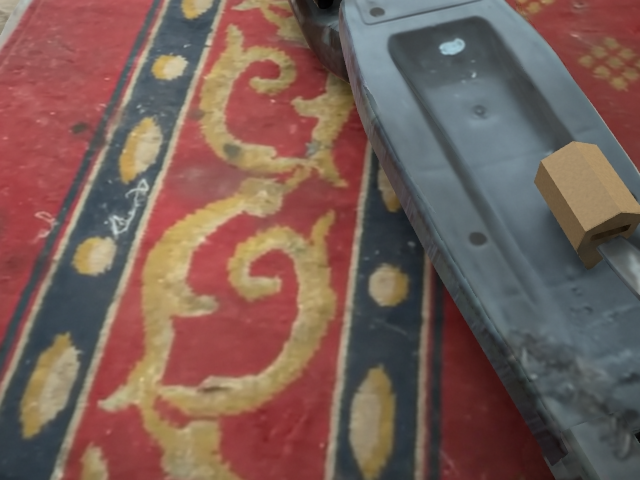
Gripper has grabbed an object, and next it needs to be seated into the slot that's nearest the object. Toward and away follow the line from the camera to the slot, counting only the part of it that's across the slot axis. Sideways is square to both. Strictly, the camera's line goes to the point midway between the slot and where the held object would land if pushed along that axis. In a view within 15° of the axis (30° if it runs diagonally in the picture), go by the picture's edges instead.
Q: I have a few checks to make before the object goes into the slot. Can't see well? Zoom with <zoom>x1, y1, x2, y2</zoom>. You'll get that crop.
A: <zoom>530, 200, 640, 310</zoom>
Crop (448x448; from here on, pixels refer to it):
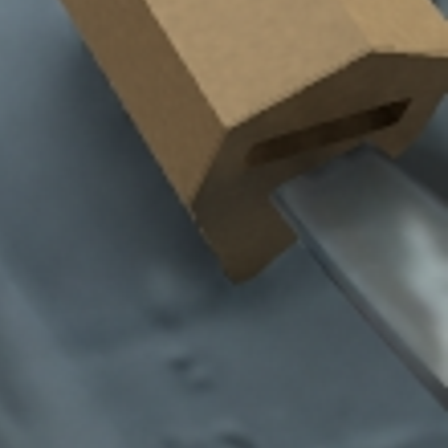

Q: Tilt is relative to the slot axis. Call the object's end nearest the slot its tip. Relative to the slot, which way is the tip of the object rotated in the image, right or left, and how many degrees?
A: Left, 10 degrees

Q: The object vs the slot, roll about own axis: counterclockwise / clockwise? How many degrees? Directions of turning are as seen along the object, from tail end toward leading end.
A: Clockwise, 1°

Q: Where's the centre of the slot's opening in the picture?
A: (325, 134)

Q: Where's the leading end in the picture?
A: (318, 167)

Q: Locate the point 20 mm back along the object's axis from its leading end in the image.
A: (436, 288)

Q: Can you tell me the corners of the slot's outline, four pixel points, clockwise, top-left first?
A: (252, 143), (415, 95), (397, 124), (237, 172)

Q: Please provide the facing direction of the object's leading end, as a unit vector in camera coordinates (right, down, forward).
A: [-0.44, -0.71, 0.54]

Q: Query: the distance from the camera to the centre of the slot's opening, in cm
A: 34.4 cm

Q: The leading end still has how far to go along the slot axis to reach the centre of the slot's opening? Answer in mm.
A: 4 mm

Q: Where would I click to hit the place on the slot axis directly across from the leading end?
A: (341, 158)

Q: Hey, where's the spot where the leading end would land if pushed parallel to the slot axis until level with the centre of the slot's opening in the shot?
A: (302, 143)
